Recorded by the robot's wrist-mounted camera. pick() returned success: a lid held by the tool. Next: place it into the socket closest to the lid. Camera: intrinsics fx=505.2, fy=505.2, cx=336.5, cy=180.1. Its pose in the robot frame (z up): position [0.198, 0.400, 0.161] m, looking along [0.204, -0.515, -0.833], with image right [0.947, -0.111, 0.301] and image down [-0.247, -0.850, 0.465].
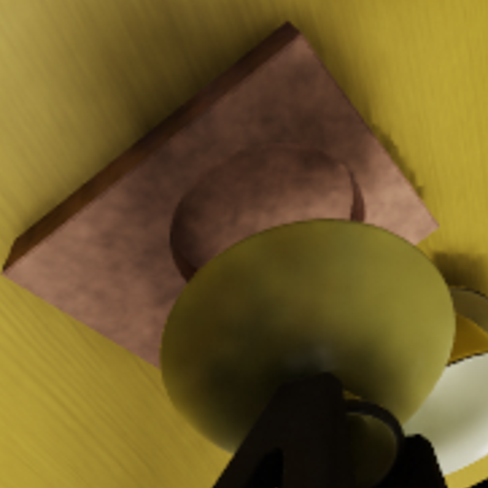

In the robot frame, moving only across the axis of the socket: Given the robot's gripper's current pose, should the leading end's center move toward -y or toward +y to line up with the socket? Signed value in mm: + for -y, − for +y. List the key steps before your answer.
Move to the right ≈ 0.0 mm, along [1.00, 0.10, 0.00]
Move further from the camera ≈ 16.5 mm, along [0.10, -1.00, 0.00]
y: 0.0 × 0.1 + 16.5 × -1.0 = -16.5 mm
So: +16.5

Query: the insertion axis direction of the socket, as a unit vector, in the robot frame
[0.00, 0.00, -1.00]

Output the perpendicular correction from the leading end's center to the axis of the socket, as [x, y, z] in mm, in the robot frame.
[1.6, -16.4, 0.0]

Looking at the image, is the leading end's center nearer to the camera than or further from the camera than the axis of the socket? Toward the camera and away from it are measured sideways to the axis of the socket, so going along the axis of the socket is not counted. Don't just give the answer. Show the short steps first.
Leading end at (314, 348), socket at (273, 233)
Gap along the axis ≈ 77.3 mm
Pushed straight in, it lands at (261, 200)
Its miss has a component of 34.6 px nearer to the camera
Scale that way ≈ 2.1 px/mm
Offset = 34.6 / 2.1 = 16.5 mm
So: Nearer

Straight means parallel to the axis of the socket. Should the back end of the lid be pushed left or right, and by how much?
Right, 5°

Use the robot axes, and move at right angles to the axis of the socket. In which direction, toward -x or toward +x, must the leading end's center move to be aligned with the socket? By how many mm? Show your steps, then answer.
Move to the right ≈ 0.0 mm, along [1.00, 0.10, 0.00]
Move further from the camera ≈ 16.5 mm, along [0.10, -1.00, 0.00]
x: 0.0 × 1.0 + 16.5 × 0.1 = 1.6 mm
So: 1.6 mm +x

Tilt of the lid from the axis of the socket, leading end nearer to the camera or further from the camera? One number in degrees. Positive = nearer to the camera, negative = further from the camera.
-8

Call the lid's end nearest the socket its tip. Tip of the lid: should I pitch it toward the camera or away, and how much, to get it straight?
Toward, 8°

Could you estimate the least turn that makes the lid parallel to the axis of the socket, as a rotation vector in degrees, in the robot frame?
[7, 5, 0]
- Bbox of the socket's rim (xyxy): [169, 143, 365, 309]
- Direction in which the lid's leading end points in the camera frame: [-0.19, -0.37, 0.91]
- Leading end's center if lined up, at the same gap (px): (327, 387)
